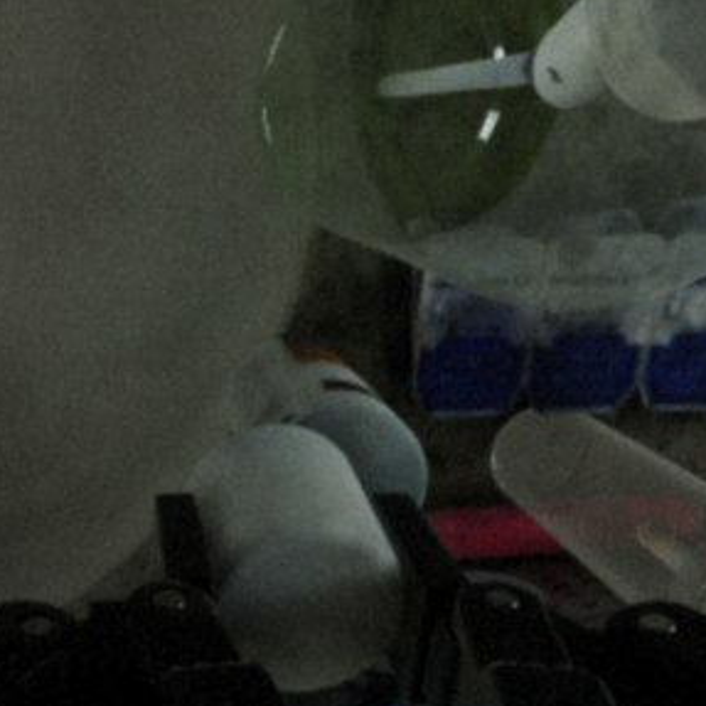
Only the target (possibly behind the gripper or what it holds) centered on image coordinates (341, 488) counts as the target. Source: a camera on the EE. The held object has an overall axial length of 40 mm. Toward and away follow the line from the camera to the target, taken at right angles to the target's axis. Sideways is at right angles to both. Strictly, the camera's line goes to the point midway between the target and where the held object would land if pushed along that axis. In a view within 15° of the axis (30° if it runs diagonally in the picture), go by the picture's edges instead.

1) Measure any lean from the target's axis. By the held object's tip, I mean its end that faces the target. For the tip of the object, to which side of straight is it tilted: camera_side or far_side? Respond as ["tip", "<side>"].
["tip", "camera_side"]

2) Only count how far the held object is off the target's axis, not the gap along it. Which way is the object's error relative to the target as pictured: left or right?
Left

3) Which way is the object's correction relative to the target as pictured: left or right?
Right
